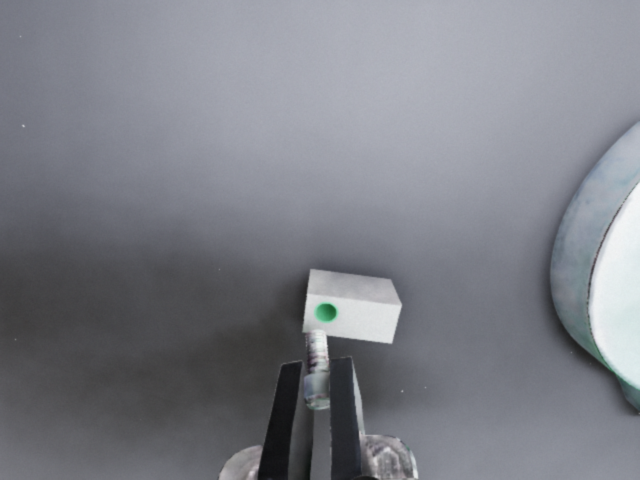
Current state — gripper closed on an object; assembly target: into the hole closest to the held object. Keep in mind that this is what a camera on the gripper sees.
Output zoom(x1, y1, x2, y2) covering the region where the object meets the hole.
zoom(220, 260, 380, 420)
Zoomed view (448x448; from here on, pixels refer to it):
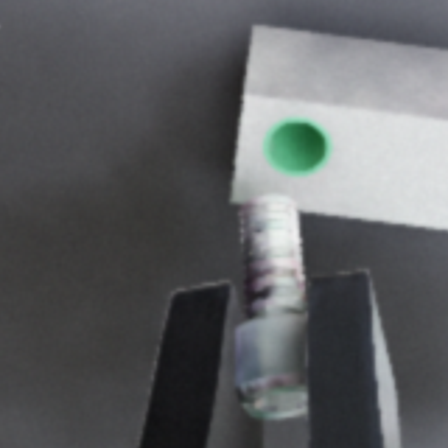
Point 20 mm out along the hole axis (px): [295, 238]
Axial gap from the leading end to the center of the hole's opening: 10 mm

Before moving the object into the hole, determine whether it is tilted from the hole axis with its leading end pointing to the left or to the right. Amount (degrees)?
Left, 7.4°

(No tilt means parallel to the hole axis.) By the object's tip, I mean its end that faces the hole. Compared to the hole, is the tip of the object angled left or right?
Left.
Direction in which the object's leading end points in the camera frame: [-0.08, -0.69, 0.72]

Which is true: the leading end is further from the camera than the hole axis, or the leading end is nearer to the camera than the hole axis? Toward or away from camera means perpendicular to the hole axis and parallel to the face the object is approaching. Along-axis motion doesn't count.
Further

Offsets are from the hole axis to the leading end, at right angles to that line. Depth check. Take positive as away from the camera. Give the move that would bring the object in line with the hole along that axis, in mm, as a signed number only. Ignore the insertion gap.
-4
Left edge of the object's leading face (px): [239, 211]

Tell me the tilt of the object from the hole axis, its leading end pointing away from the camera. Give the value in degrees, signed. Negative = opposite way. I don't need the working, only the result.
-24.4

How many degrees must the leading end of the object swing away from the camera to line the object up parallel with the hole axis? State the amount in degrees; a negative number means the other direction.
24.4
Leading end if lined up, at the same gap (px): [296, 188]
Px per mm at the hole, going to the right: 6.8
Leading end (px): [268, 209]
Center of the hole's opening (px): [297, 147]
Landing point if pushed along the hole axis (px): [271, 166]
